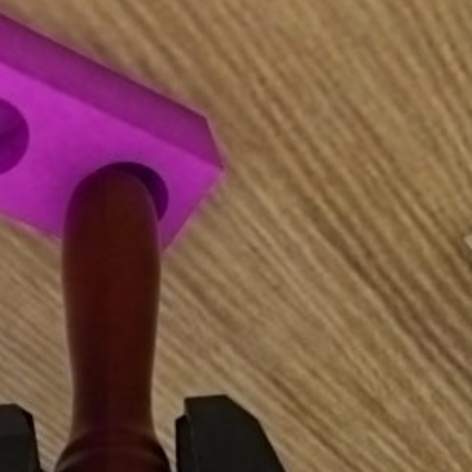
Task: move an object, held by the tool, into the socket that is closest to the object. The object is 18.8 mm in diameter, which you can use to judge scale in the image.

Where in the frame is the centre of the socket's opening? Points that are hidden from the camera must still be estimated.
(122, 201)

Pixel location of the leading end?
(110, 201)

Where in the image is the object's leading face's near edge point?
(106, 167)

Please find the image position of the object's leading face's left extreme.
(69, 205)

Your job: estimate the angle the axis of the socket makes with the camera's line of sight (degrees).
37.1°

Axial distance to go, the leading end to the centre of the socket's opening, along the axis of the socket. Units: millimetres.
2.6 mm

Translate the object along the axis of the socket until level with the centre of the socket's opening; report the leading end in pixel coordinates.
(109, 193)

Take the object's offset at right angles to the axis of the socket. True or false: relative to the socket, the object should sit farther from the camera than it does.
True

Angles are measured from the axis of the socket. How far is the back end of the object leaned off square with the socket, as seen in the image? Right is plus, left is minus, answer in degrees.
-3.2°
